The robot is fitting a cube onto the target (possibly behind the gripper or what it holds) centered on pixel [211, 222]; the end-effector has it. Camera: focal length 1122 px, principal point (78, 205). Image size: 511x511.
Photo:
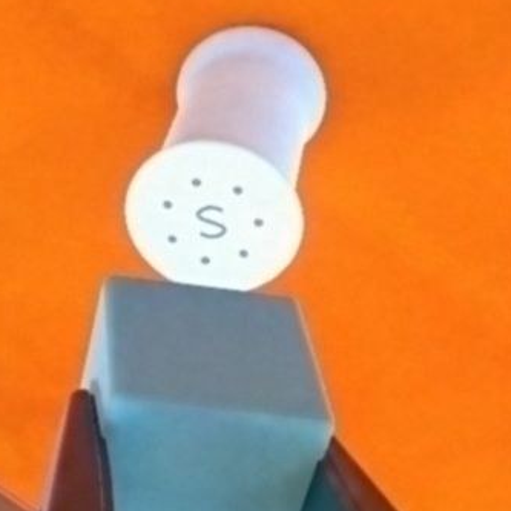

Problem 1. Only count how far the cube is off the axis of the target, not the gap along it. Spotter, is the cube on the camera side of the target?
Yes
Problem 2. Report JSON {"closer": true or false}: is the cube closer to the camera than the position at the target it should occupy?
{"closer": true}
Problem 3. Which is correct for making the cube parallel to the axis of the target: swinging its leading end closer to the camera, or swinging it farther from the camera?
Closer
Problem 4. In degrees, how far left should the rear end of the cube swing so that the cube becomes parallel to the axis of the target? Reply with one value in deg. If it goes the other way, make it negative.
15.4
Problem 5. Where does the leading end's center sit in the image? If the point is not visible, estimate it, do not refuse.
(182, 355)
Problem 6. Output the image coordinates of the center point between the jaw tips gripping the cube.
(175, 414)
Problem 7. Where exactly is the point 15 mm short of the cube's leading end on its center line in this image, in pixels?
(195, 440)
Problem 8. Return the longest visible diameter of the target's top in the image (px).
180
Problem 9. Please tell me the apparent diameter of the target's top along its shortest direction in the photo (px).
149
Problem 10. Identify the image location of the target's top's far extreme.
(191, 291)
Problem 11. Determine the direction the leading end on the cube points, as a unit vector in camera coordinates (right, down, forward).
[-0.02, -0.53, 0.85]
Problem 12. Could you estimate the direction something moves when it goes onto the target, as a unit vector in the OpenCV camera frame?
[0.25, -0.51, 0.82]
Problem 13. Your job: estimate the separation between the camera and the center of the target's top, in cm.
18.5 cm
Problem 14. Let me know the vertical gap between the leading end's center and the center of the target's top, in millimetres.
46
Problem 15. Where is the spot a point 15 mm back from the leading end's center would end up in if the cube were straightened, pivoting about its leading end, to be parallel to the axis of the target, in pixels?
(159, 437)
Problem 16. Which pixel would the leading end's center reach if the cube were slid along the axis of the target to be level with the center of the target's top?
(234, 176)
